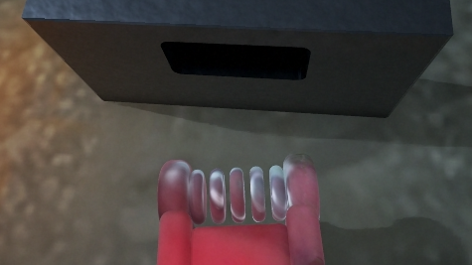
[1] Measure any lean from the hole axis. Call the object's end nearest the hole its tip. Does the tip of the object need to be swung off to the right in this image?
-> Yes.
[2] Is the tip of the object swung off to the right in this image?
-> No.
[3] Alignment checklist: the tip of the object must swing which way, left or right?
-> right
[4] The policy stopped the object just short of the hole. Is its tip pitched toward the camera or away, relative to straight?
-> Its tip is pitched away from the camera.
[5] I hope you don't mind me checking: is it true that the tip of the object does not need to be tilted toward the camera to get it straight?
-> No
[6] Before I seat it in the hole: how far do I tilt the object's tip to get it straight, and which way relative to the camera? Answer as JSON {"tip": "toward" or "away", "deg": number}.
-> {"tip": "toward", "deg": 12}
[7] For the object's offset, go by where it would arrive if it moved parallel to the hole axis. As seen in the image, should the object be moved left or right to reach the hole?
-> Left
